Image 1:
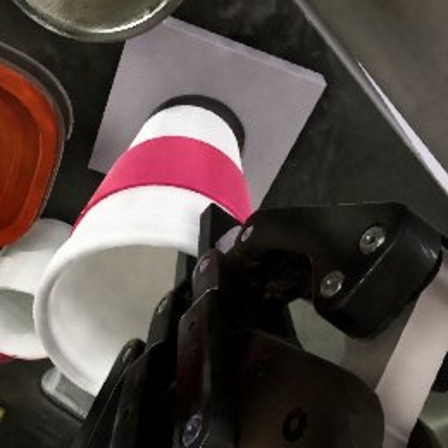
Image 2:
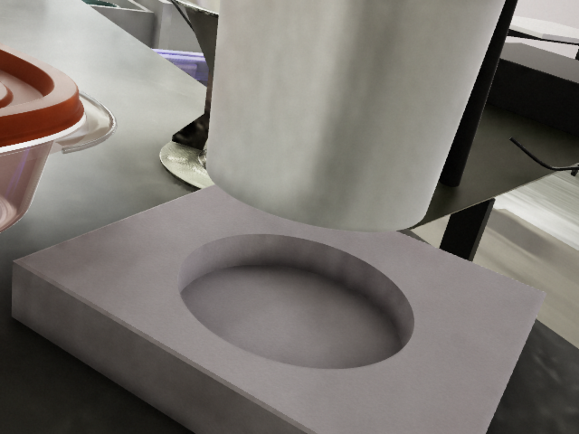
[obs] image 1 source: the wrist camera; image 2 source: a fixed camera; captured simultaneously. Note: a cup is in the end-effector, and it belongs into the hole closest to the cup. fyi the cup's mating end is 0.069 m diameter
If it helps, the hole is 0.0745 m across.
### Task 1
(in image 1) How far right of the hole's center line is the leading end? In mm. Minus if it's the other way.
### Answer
-3

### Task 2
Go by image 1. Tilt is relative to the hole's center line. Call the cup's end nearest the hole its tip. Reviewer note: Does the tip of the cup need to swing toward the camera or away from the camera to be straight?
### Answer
The tip needs to swing 4° toward the camera.

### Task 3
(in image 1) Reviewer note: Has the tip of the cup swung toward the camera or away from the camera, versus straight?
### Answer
The tip has swung 4° away from the camera.

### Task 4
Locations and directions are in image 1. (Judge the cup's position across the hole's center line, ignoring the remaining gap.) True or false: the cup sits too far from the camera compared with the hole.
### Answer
False

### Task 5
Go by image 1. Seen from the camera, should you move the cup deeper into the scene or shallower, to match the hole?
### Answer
Deeper

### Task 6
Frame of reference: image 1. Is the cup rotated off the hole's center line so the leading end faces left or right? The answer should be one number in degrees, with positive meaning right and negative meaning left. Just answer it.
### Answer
1
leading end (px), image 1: (186, 153)
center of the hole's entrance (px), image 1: (193, 143)
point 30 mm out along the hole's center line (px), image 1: (190, 163)
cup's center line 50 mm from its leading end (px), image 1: (179, 190)
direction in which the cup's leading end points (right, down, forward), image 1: [0.11, -0.45, 0.88]
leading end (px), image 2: (315, 188)
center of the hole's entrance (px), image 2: (297, 290)
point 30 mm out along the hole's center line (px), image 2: (318, 204)
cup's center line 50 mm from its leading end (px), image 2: (353, 20)
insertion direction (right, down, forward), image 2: [-0.20, 0.89, 0.41]
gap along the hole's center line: 31 mm
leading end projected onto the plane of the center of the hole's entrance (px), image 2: (294, 276)
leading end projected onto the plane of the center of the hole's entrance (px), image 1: (190, 132)

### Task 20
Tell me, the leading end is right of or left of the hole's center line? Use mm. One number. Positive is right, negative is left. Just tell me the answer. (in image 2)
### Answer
-2

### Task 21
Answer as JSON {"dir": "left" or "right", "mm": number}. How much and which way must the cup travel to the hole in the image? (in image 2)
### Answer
{"dir": "right", "mm": 2}

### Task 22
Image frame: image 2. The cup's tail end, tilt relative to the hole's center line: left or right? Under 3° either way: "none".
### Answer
none
